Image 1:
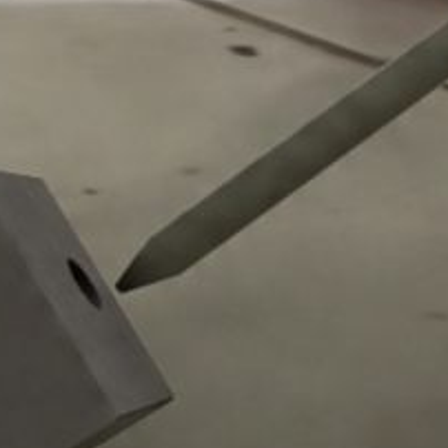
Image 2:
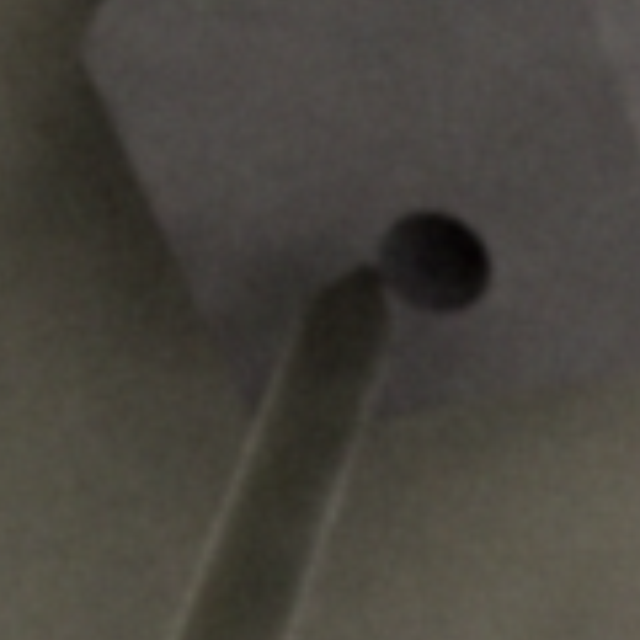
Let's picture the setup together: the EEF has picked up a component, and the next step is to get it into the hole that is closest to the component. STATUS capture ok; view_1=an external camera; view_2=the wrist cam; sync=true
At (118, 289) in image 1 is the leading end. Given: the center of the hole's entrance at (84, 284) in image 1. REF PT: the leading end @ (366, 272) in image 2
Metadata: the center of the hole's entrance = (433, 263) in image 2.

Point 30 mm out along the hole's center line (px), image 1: (335, 131)
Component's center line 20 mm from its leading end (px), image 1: (278, 173)
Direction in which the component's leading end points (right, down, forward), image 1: [-0.81, 0.59, -0.01]
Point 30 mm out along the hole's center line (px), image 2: (289, 591)
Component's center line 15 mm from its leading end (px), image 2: (312, 419)
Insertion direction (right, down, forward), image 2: [0.28, -0.61, 0.74]
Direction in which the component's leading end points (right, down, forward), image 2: [0.23, -0.58, 0.78]
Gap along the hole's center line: 3.0 mm
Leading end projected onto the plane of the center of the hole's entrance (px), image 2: (380, 243)
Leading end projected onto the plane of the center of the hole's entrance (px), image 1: (92, 305)
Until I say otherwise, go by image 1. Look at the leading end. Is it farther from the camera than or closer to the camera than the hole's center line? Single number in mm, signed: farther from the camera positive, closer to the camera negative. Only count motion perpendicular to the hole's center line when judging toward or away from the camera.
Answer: -2.1
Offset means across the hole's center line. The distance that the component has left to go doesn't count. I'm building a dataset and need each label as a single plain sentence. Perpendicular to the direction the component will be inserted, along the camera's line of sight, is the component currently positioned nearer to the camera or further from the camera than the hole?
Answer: It is positioned nearer to the camera.
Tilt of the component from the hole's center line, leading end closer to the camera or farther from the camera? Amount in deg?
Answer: 1° farther
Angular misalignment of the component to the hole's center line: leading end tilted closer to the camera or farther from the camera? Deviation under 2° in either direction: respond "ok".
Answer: ok
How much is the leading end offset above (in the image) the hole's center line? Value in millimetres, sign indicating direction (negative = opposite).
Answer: -2.2
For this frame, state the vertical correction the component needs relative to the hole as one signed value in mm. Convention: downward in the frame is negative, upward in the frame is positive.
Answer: +2.2 mm
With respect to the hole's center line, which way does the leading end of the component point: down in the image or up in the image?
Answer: Down
